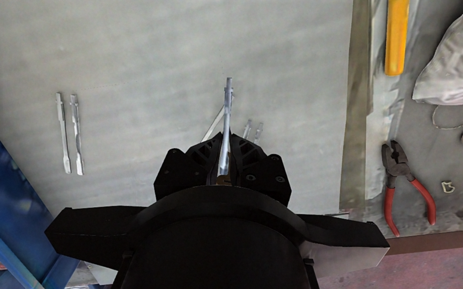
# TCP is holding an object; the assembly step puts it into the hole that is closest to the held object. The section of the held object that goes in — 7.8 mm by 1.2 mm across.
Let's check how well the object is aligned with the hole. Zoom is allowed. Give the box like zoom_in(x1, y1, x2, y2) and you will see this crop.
zoom_in(170, 130, 270, 230)
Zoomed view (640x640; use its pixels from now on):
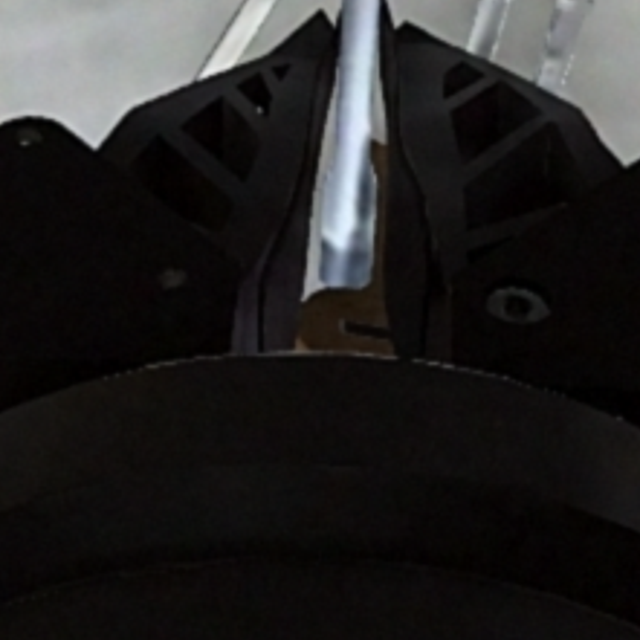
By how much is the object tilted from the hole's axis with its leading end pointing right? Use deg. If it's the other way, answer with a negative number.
8.3
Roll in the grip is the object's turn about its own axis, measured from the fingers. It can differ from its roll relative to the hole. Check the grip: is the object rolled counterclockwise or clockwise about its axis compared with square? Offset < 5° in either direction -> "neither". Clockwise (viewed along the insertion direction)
neither
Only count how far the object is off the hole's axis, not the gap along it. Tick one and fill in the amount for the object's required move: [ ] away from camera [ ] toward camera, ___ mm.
Toward camera, 4.3 mm
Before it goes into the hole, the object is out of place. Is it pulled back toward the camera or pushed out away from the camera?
Pushed out
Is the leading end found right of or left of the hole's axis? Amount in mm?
left, 6.2 mm
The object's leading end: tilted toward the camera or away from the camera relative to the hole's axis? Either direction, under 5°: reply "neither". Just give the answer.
away
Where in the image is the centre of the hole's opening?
(375, 332)
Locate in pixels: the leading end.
(344, 286)
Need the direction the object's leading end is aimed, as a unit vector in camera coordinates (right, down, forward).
[-0.06, 0.85, 0.53]
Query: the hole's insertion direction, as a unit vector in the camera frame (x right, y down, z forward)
[-0.22, 0.87, 0.44]
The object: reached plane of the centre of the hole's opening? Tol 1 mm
no
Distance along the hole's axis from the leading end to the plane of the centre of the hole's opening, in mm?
3.6 mm
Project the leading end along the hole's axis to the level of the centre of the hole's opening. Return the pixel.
(339, 305)
